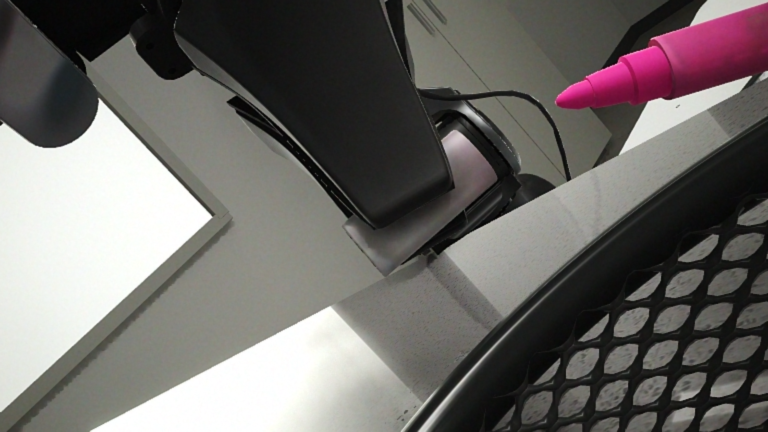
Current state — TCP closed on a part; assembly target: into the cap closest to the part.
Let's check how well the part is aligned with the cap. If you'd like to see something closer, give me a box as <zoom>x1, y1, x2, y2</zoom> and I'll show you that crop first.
<zoom>410, 0, 730, 320</zoom>
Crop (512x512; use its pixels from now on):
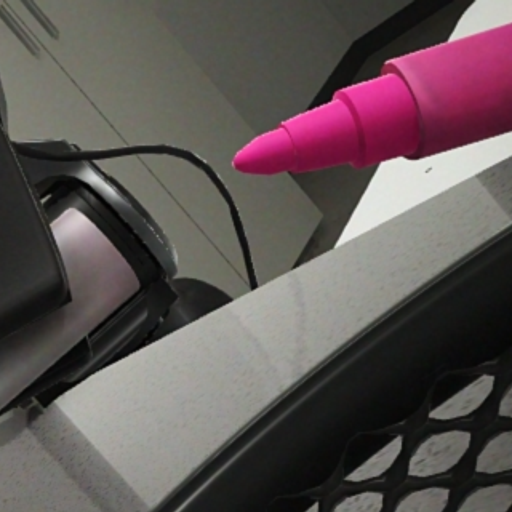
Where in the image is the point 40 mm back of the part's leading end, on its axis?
(500, 83)
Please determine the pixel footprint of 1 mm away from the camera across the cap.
1.4
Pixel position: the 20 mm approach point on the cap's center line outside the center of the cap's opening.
(209, 159)
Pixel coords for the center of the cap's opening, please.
(103, 249)
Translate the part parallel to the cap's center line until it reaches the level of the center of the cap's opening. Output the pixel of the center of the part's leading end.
(116, 265)
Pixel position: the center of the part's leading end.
(234, 165)
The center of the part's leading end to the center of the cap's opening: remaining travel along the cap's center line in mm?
22.3 mm
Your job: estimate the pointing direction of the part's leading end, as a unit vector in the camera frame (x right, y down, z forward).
[-0.96, 0.29, -0.01]
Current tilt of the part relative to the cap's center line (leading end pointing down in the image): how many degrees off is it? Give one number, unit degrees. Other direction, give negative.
-23.5
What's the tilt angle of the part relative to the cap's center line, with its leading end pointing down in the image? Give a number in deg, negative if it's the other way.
-23.5
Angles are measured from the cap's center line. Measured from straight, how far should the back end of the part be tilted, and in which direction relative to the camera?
2.5°, away from the camera
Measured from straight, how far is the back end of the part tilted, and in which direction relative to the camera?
2.5°, toward the camera
